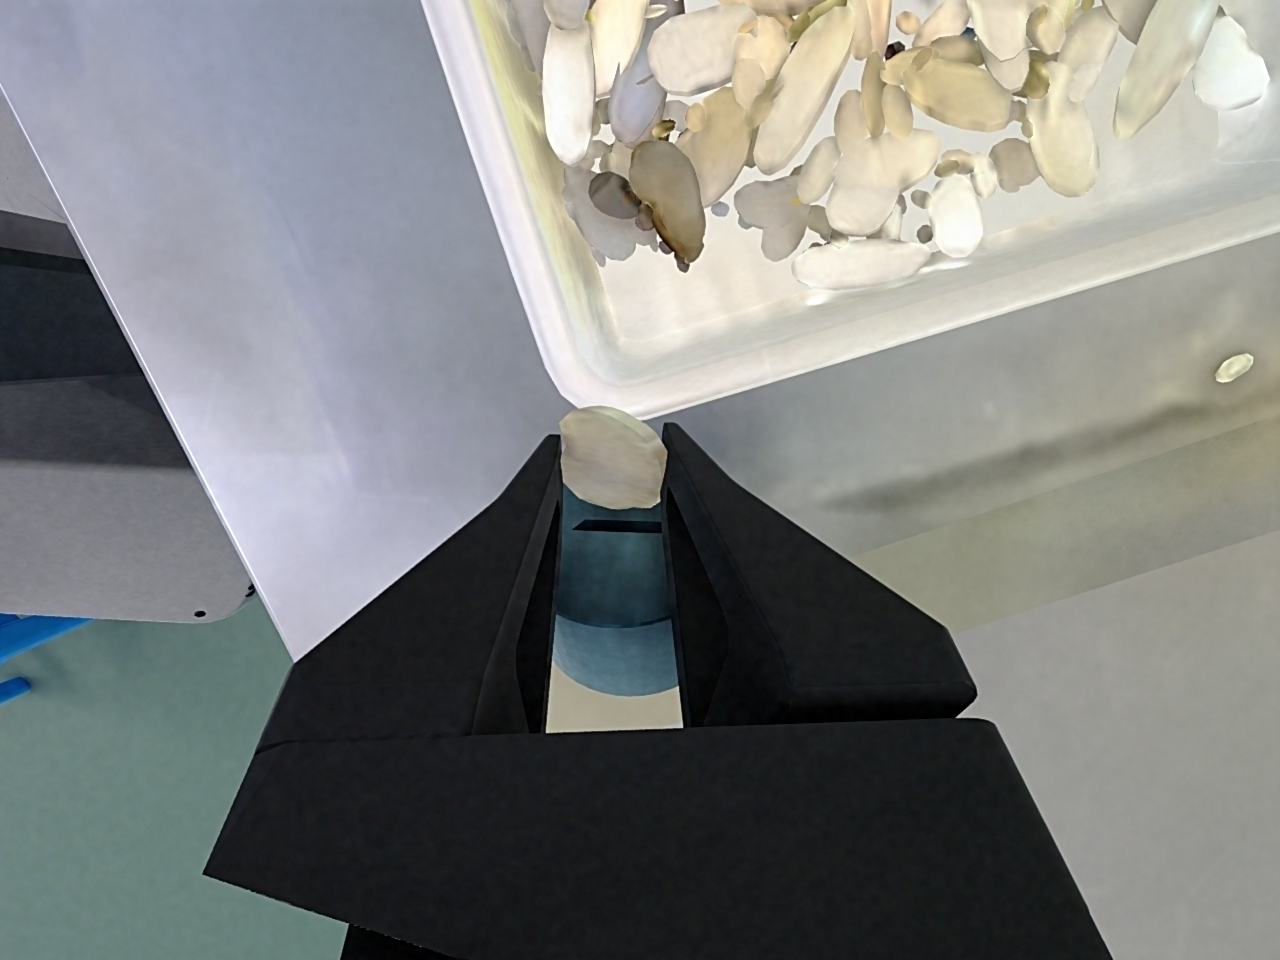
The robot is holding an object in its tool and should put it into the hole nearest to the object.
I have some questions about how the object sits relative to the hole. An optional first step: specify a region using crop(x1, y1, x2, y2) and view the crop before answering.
crop(430, 290, 810, 670)
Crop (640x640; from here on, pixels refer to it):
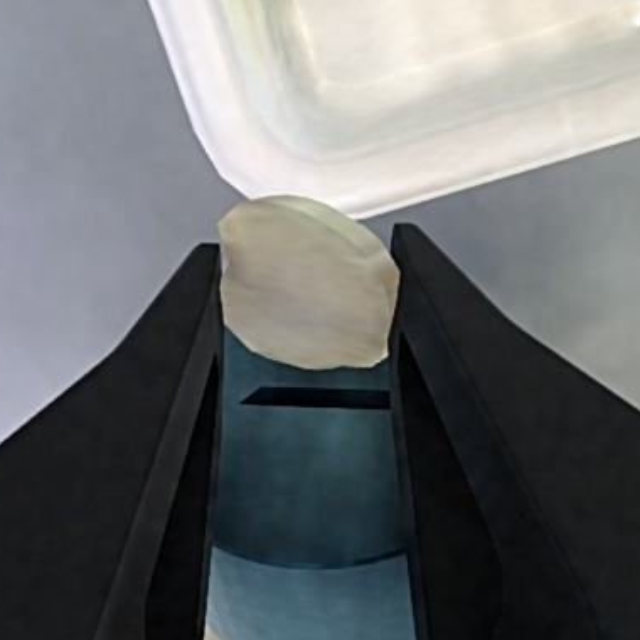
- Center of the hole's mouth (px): [328, 398]
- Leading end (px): [321, 364]
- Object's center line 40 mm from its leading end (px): [293, 234]
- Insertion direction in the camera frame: [0.07, 0.72, 0.69]
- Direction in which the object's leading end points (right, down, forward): [0.05, 0.42, 0.91]
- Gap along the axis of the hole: 2.3 mm
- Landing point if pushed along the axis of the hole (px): [322, 374]
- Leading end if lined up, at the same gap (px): [327, 387]
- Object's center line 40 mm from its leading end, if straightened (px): [290, 141]
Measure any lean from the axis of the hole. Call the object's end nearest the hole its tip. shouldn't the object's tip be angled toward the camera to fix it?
yes
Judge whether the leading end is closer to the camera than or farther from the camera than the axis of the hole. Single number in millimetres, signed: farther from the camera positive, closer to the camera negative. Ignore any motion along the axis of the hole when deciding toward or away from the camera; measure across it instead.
5.1
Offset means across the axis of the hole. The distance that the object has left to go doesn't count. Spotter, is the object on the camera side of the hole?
No
